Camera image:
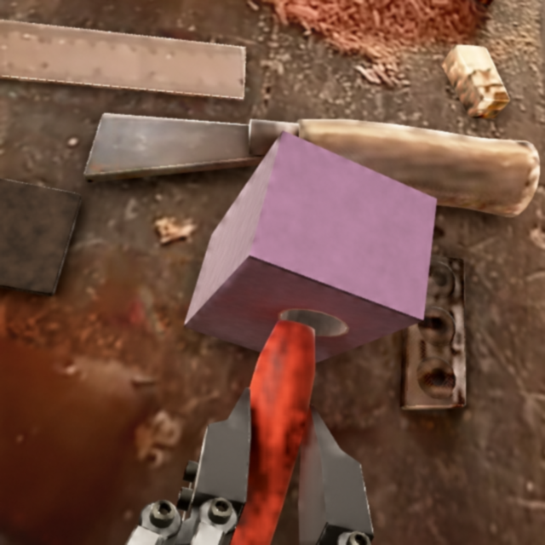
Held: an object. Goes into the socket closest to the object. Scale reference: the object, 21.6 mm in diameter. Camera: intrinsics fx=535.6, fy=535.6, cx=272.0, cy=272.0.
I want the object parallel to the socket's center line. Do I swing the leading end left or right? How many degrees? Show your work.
Leading end at (296, 326)
50 mm back along its center line: (262, 468)
If it were straight, that would be at (265, 469)
The difference has a component of 3.3 px left
At about 3.04 px/mm, that's 3.3 / 3.04 = 1.1 mm
Its rear end leans asin(1.1 / 50) = 1° that way, so its leading end points right
=> left, 1 degree
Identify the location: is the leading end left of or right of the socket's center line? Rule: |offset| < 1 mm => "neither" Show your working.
Leading end at (296, 326), socket at (313, 323)
Gap along the axis ≈ 2.8 mm
Pushed straight in, it lands at (297, 319)
Its miss has a component of 16.0 px left
Scale that way ≈ 2.75 px/mm
Offset = 16.0 / 2.75 = 5.8 mm
=> left
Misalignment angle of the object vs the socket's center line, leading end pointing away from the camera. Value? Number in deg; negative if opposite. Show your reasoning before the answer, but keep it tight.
If it were straight, the object would be seen about 71° from end-on
It's seen about 78° from end-on
Its rear end leans 78 - 71 = 7° away from the camera, so its leading end points toward the camera
=> -7
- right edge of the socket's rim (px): (346, 330)
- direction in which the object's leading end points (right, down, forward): [0.24, -0.92, 0.30]
